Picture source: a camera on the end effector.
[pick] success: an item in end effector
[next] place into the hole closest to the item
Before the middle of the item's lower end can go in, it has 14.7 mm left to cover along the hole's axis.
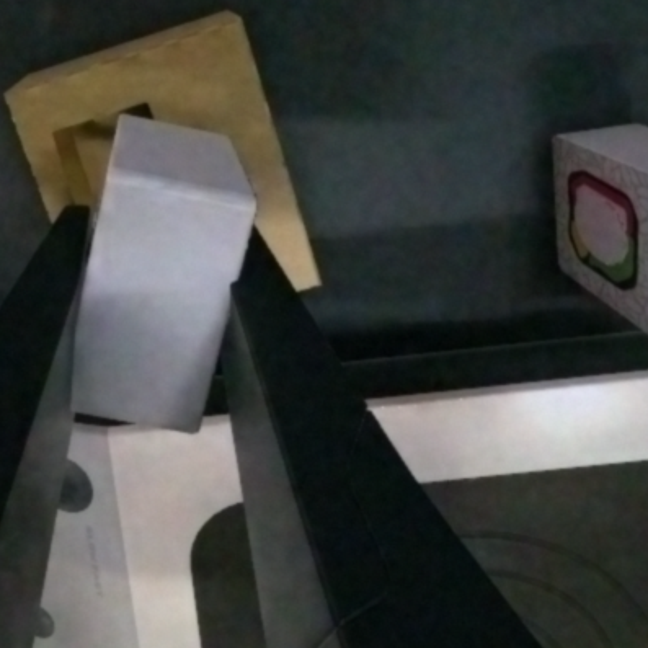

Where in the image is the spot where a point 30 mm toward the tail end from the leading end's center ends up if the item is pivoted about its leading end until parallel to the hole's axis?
(151, 305)
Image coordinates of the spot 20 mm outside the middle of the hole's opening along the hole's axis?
(121, 241)
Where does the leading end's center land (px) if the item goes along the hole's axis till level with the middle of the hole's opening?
(154, 186)
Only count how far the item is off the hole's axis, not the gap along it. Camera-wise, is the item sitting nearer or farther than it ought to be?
nearer
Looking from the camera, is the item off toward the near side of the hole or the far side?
Near side
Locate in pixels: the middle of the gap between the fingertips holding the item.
(143, 225)
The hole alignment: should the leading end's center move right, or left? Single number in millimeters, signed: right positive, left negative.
-5
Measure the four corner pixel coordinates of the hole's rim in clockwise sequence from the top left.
(49, 132), (149, 101), (203, 261), (106, 290)
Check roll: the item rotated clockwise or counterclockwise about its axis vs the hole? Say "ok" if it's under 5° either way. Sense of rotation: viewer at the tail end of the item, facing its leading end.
Clockwise
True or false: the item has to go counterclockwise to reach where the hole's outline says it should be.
True.
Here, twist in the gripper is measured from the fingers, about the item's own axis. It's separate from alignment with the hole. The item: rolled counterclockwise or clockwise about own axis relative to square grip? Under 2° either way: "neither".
Clockwise
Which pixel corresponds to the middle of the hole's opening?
(127, 198)
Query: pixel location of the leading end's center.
(153, 214)
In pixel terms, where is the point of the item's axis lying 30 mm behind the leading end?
(154, 307)
